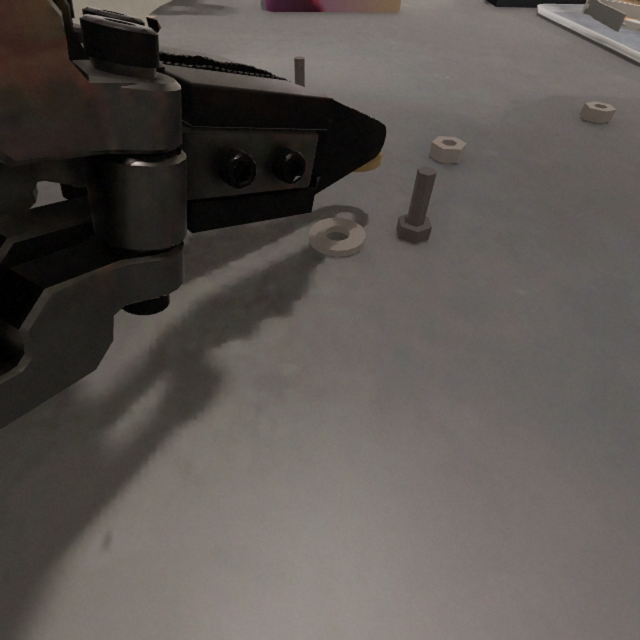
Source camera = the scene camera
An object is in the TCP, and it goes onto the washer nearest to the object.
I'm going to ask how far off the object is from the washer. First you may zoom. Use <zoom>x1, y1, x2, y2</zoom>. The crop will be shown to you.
<zoom>280, 130, 420, 270</zoom>
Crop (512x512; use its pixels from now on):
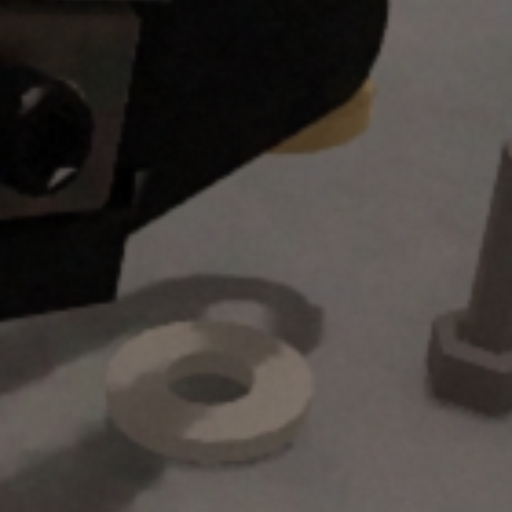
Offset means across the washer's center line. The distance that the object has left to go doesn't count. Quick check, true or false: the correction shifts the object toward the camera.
True
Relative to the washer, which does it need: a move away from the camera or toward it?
toward
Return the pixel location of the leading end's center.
[277, 109]
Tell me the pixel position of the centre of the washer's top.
[209, 377]
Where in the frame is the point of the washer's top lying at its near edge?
[203, 441]
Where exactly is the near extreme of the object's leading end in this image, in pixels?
[274, 154]
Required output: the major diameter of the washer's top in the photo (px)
207
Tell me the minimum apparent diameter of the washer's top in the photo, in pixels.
120
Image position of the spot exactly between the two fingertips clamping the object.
[331, 12]
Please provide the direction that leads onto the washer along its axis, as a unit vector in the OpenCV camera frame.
[-0.02, 0.67, 0.74]
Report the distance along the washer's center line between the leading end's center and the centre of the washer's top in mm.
15.9 mm
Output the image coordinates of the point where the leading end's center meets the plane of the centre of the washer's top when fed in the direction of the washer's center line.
[260, 301]
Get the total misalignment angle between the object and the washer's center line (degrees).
1
